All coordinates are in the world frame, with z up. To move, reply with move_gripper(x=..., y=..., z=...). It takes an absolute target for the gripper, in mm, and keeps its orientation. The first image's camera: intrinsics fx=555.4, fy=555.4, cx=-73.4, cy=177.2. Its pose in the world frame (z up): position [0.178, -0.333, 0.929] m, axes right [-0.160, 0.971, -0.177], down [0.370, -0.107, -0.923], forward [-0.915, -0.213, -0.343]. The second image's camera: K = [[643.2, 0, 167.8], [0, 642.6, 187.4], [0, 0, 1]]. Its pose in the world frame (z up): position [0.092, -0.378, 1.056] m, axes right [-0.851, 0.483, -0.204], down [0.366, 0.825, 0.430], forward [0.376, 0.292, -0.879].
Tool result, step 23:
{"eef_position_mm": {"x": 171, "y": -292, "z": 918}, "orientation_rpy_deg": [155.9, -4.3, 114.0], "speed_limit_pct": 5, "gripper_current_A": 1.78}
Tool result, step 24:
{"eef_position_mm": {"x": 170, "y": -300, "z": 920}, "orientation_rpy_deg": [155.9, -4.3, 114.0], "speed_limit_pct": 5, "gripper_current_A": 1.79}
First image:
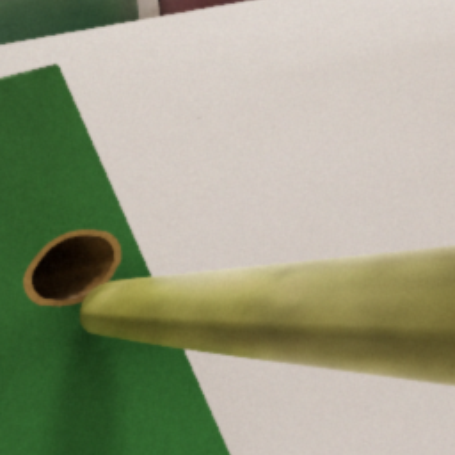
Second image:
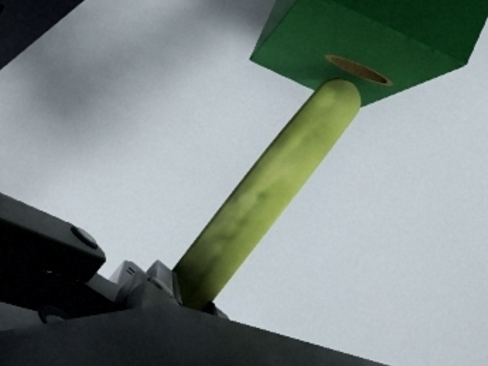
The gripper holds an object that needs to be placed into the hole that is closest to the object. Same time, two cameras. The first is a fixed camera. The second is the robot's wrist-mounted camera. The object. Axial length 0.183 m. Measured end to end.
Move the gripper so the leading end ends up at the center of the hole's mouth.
move_gripper(x=166, y=-304, z=924)

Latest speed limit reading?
5%

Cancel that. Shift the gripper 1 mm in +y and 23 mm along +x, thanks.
move_gripper(x=193, y=-299, z=920)
